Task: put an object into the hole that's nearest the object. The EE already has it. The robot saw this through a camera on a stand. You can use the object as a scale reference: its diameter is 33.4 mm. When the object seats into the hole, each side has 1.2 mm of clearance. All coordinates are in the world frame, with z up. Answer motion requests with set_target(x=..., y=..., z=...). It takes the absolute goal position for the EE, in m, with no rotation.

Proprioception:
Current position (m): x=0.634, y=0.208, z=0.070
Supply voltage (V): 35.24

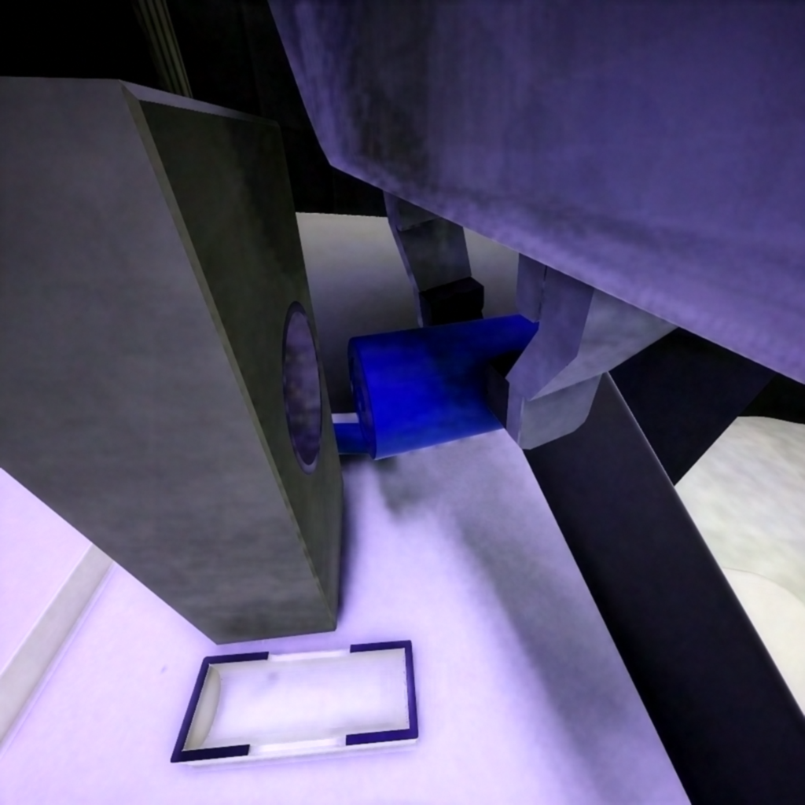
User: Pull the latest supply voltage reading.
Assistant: 35.24 V
